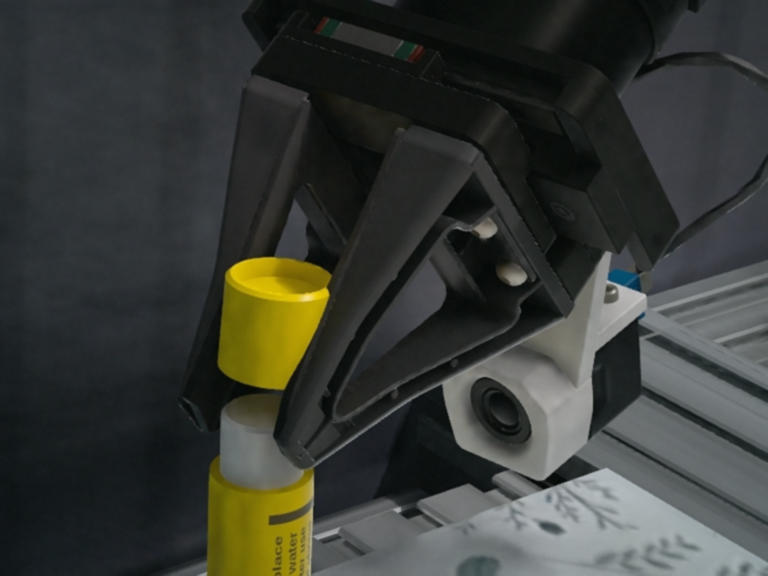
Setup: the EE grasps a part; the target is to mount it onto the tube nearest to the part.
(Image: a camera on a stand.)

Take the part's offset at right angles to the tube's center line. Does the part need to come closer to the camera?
Yes.
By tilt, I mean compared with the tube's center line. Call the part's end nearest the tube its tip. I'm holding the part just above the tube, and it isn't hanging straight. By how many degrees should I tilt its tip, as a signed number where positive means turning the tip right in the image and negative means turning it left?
3°
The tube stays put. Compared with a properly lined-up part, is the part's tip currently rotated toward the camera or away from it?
The tip is rotated 3° toward the camera.
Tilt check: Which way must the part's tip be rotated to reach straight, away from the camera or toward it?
The tip must be rotated 3° away from the camera.
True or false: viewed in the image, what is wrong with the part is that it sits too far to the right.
True
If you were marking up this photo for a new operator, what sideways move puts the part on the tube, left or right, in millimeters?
Left, 2 mm
